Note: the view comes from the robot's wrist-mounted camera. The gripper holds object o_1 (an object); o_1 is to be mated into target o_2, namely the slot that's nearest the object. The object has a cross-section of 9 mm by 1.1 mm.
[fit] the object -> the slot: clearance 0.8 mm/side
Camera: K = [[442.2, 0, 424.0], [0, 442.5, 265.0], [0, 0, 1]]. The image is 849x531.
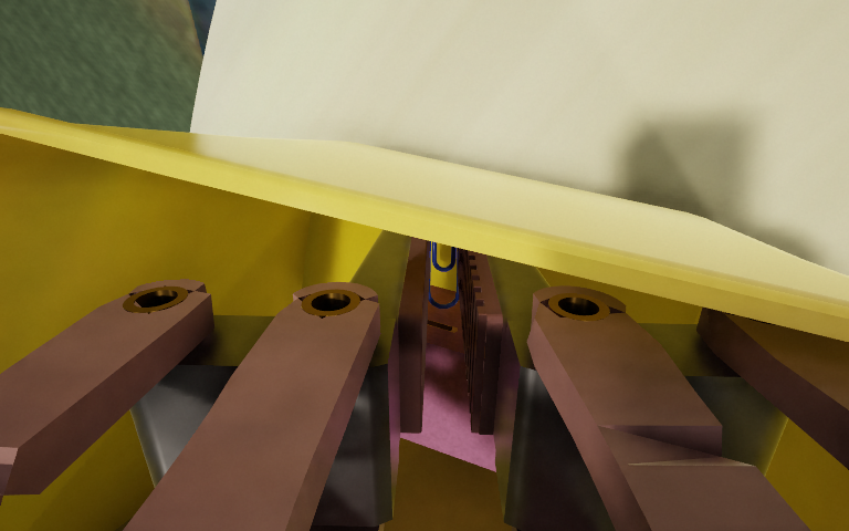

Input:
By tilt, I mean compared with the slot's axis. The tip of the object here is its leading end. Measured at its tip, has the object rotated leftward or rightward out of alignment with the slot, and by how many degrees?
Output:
Rightward, 10°

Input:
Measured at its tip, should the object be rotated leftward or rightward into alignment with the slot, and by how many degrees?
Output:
Leftward, 10°

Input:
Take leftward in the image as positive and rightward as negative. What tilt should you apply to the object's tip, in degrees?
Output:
10°

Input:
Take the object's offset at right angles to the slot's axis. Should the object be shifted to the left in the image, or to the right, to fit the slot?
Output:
It should be shifted to the left.

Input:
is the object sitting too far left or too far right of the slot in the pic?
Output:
too far right

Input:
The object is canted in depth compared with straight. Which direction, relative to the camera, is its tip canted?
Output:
Toward the camera
